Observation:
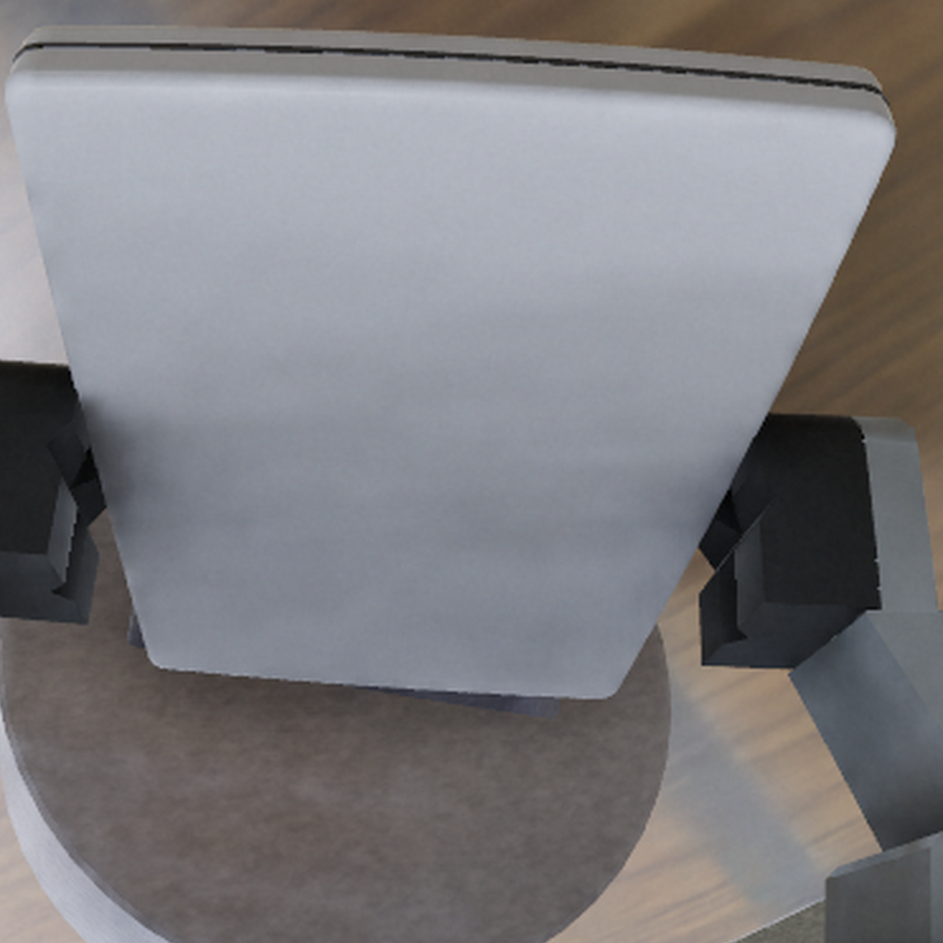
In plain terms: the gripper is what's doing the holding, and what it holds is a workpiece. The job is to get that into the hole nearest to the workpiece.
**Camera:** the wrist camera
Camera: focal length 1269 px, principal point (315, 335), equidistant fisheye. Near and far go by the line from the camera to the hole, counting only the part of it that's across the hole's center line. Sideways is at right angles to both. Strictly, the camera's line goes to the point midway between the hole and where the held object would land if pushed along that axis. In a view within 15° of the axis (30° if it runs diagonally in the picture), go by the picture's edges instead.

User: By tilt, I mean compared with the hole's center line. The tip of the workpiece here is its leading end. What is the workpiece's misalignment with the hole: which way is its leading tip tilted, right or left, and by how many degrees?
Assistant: Right, 9 degrees
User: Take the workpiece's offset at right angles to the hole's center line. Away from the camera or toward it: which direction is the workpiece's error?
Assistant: Toward the camera.
